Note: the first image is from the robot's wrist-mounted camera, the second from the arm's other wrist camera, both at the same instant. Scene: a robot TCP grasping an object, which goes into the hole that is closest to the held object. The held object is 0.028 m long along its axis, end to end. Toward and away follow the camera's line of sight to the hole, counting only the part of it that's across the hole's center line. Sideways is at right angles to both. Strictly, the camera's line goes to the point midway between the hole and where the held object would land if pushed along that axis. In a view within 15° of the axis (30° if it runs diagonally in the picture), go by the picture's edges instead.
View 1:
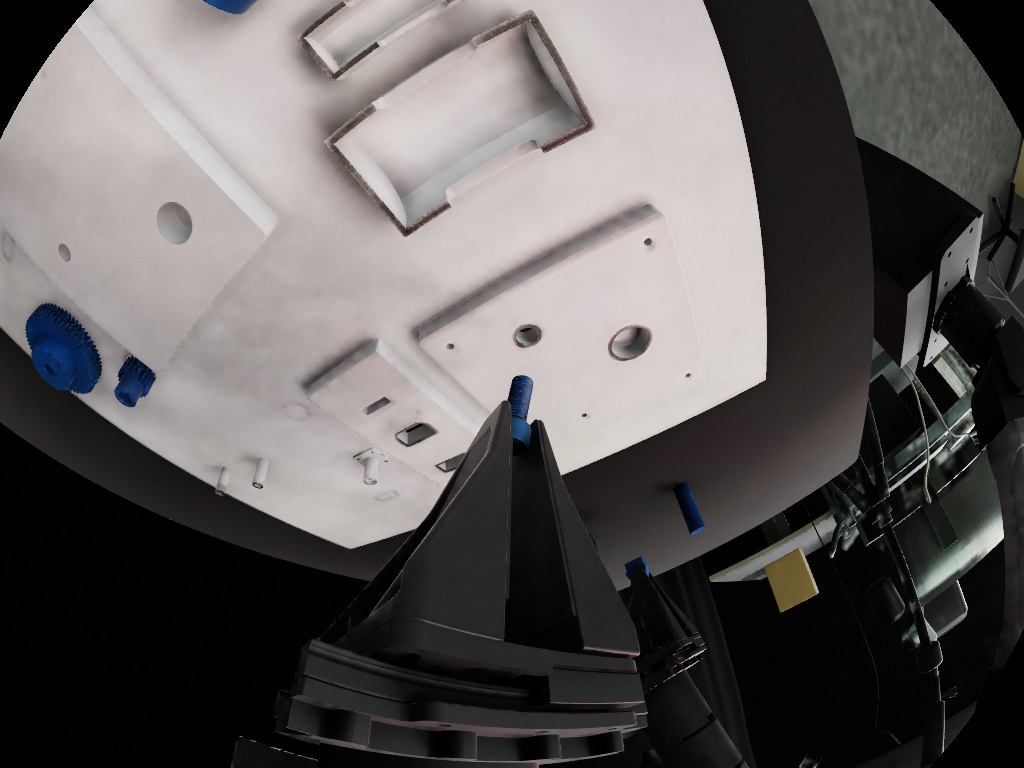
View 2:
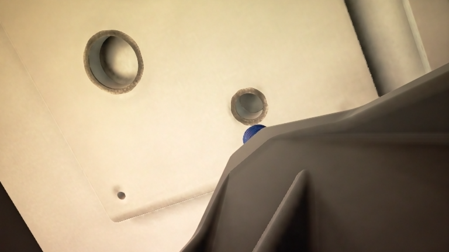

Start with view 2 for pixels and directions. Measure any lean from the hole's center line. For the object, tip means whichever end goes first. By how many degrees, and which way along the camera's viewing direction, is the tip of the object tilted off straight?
9° away from the camera
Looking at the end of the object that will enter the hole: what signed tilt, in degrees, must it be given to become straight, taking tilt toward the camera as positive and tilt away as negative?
9°
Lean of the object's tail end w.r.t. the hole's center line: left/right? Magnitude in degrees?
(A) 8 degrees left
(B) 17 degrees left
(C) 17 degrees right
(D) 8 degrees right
C
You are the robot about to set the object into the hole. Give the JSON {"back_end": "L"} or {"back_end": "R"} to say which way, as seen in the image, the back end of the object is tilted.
{"back_end": "R"}
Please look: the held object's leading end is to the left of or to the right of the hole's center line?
right
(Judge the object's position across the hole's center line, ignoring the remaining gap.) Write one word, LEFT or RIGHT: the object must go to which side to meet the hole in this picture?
LEFT
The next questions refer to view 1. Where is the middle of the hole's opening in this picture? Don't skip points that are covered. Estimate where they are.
[527, 336]
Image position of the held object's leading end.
[522, 382]
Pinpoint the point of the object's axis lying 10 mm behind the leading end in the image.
[518, 403]
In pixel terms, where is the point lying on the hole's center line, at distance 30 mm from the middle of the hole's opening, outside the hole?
[540, 388]
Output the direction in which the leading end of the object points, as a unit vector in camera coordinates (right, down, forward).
[0.18, -0.75, 0.63]
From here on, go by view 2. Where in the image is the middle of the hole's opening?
[249, 106]
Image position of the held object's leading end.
[257, 137]
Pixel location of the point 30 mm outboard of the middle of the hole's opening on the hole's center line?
[233, 137]
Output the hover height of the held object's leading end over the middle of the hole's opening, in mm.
26 mm
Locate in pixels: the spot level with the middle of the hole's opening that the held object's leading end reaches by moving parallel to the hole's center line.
[266, 110]
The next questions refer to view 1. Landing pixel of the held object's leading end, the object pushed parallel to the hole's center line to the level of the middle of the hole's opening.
[512, 336]
